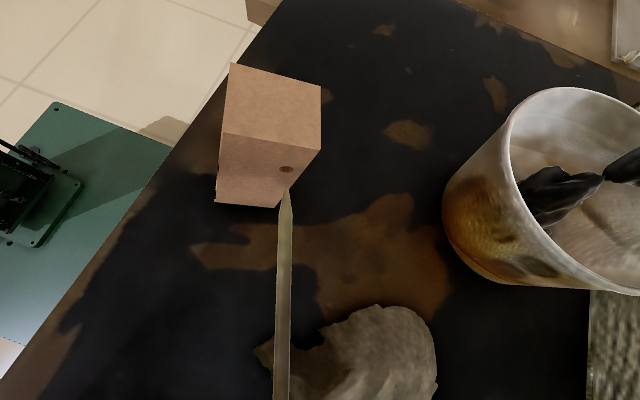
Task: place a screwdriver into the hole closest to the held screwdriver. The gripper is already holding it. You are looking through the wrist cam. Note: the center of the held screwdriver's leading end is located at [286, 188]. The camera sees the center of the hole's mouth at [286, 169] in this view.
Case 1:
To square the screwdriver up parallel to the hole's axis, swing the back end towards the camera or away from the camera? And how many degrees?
2° towards
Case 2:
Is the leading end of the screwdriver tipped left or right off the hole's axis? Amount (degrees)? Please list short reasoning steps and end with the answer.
Leading end at [286, 188]
50 mm back along its center line: [284, 305]
If it were straight, that would be at [281, 305]
The difference has a component of 2.5 px right
At about 2.5 px/mm, that's 2.5 / 2.5 = 1.0 mm
Its back end leans asin(1.0 / 50) = 1° that way, so its leading end points left
Final answer: 1° left
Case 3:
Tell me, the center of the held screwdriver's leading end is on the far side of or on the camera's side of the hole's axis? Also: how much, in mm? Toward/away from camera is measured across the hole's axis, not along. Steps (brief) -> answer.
Leading end at [286, 188], hole at [286, 169]
Gap along the axis ≈ 11.8 mm
Pushed straight in, it lands at [287, 165]
Its miss has a component of 4.1 px towards the camera
Scale that way ≈ 0.89 px/mm
Offset = 4.1 / 0.89 = 4.6 mm
Final answer: 4.6 mm to the camera's side
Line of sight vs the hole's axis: 65°
